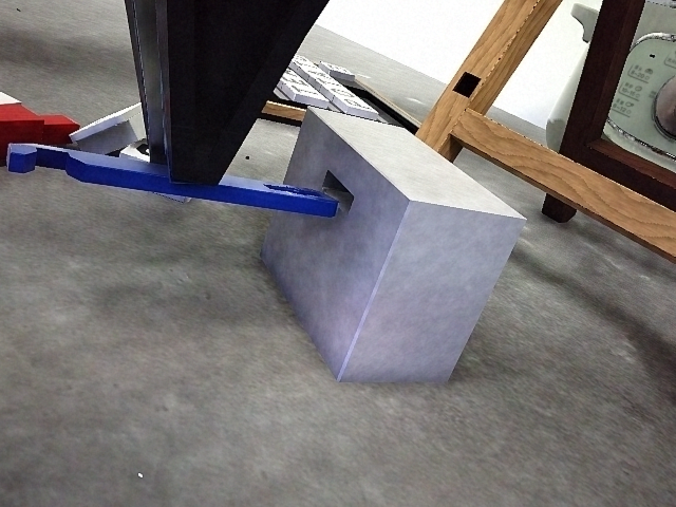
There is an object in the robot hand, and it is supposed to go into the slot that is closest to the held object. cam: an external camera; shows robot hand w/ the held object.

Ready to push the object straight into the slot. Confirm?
Not yet. Twist the object 12 degrees clockwise, as seen from its back end. Shift the object 3.5 mm up in the image and 1.7 mm away from the camera. Then guide it straight in.

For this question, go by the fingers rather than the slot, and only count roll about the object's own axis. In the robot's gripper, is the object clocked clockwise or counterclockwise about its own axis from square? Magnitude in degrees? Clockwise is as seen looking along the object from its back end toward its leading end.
clockwise, 2 degrees

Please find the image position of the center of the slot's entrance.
[337, 192]

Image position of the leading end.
[329, 204]

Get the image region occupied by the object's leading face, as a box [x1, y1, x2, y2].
[317, 191, 342, 217]

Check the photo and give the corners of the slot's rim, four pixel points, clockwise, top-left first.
[327, 169], [354, 196], [347, 216], [321, 187]

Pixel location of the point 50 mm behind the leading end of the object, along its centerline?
[139, 174]

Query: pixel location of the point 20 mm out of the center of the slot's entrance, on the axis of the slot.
[269, 181]

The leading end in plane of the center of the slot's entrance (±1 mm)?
no

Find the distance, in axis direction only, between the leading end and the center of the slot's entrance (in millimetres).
2.6 mm

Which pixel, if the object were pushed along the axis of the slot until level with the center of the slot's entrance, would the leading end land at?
[338, 205]

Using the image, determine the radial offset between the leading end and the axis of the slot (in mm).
3.8 mm
